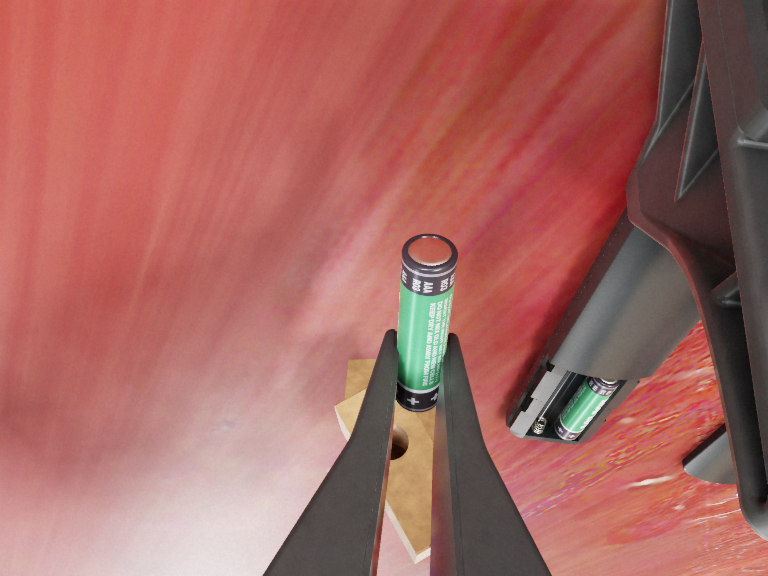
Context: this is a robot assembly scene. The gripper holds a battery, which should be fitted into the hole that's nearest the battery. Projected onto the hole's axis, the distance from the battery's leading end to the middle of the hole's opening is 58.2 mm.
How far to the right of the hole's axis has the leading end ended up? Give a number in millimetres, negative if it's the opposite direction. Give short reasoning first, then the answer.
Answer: Leading end at (416, 398), hole at (390, 441)
Gap along the axis ≈ 58.2 mm
Pushed straight in, it lands at (412, 454)
Its miss has a component of 22.0 px to the right
Scale that way ≈ 3.35 px/mm
Offset = 22.0 / 3.35 = 6.6 mm
Answer: 6.6
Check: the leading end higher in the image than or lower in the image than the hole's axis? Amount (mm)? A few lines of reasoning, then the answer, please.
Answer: Leading end at (416, 398), hole at (390, 441)
Gap along the axis ≈ 58.2 mm
Pushed straight in, it lands at (412, 454)
Its miss has a component of 13.0 px toward the bottom of the picture
Scale that way ≈ 3.35 px/mm
Offset = 13.0 / 3.35 = 3.9 mm
Answer: lower, 3.9 mm
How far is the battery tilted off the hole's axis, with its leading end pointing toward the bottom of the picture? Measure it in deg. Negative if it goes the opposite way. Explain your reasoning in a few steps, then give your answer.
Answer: Leading end at (416, 398)
30 mm back along its center line: (425, 305)
If it were straight, that would be at (420, 351)
The difference has a component of 49.7 px toward the top of the picture
At about 4.88 px/mm, that's 49.7 / 4.88 = 10.2 mm
Its tail end leans asin(10.2 / 30) = 20° that way, so its leading end points toward the bottom of the picture
Answer: 20
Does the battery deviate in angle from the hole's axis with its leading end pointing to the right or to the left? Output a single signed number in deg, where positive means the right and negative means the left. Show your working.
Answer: Leading end at (416, 398)
30 mm back along its center line: (425, 305)
If it were straight, that would be at (420, 351)
The difference has a component of 6.5 px to the right
At about 5.27 px/mm, that's 6.5 / 5.27 = 1.2 mm
Its tail end leans asin(1.2 / 30) = 2° that way, so its leading end points to the left
Answer: -2
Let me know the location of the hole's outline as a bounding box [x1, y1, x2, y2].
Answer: [372, 423, 408, 460]
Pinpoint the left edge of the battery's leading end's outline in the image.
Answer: (394, 397)
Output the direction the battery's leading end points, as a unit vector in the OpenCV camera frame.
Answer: [-0.02, 0.71, 0.70]
